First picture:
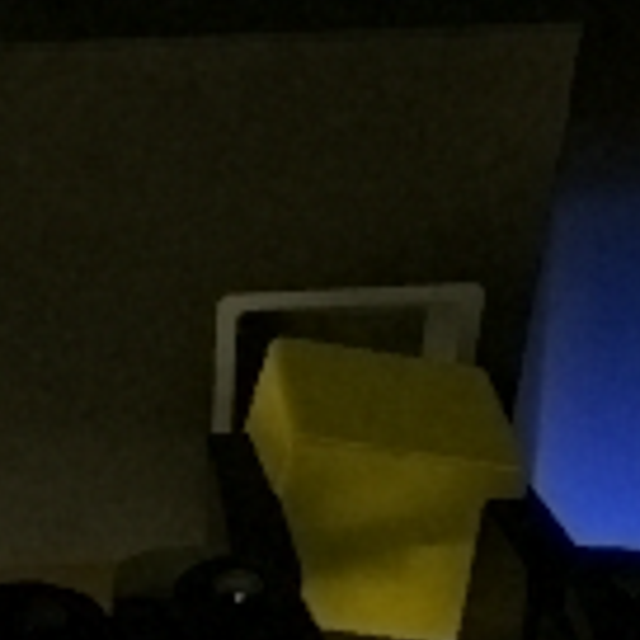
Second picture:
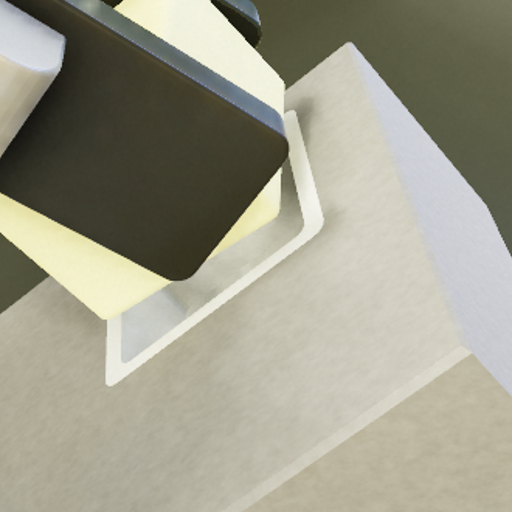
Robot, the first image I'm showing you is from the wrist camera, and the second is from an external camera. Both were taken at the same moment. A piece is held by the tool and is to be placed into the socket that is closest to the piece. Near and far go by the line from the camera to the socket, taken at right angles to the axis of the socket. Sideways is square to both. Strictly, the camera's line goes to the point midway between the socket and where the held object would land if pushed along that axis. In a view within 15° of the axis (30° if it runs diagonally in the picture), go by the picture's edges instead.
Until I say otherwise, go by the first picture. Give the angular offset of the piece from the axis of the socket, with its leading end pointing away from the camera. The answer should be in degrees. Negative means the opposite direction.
2

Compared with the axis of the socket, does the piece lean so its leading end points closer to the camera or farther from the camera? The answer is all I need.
farther

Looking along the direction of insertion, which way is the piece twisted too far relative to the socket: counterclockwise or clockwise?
clockwise

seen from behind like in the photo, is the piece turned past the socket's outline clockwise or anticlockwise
clockwise

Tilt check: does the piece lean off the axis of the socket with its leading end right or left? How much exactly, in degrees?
right, 3 degrees

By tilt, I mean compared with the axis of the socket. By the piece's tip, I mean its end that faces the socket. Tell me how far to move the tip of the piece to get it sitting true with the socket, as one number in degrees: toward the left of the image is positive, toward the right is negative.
3°

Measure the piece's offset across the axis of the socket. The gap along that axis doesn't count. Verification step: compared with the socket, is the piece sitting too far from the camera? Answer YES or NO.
YES

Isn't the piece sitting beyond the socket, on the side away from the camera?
Yes

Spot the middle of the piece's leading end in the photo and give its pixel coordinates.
[349, 435]

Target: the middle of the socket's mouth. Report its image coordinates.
[342, 397]

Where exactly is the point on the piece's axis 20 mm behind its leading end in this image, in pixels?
[378, 539]

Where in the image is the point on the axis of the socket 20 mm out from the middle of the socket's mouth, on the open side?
[379, 496]

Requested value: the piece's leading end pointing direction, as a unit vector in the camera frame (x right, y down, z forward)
[-0.01, -0.51, 0.86]

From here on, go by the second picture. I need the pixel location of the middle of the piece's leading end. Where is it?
[199, 201]

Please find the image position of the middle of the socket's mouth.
[205, 240]

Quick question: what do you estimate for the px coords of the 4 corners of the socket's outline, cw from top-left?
[121, 249], [281, 125], [306, 229], [121, 367]

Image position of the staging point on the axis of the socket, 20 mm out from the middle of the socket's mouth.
[95, 129]

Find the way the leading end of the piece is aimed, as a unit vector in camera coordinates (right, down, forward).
[0.62, 0.59, 0.52]

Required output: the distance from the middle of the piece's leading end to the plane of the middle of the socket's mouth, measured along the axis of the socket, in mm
4.5 mm

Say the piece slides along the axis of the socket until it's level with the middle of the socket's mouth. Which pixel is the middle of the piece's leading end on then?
[223, 225]

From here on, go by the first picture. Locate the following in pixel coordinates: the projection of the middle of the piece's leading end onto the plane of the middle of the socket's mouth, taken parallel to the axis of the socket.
[342, 415]
